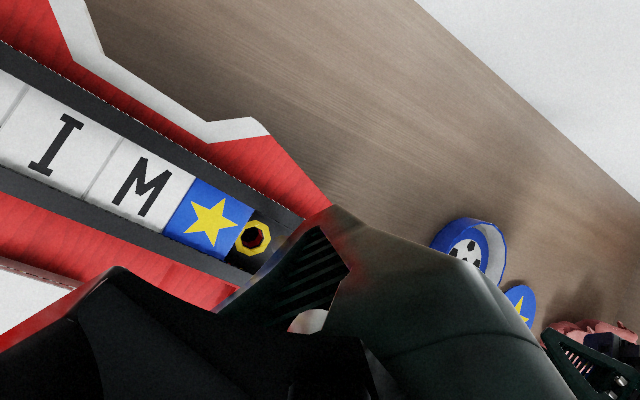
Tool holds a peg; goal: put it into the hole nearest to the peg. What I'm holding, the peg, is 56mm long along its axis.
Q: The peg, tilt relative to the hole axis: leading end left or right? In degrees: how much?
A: Unclear from this view: probably between 9 deg left and 27 deg right. I'd look again from closer, or from another side.
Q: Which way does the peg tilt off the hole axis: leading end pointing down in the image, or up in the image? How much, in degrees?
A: Can't tell exactly from this view: probably between 14 deg up and 22 deg down. A closer look or another angle would help.
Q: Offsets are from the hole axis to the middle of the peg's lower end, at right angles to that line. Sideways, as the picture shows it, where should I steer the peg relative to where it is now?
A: Further left
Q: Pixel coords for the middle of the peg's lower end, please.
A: (278, 244)
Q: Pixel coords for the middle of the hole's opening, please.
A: (252, 238)
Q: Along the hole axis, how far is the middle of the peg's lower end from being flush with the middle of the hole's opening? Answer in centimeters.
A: 1.22 cm
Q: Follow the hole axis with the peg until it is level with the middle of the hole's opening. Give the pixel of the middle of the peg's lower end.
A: (271, 237)
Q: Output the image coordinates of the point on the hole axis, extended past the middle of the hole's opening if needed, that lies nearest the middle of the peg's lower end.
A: (258, 245)
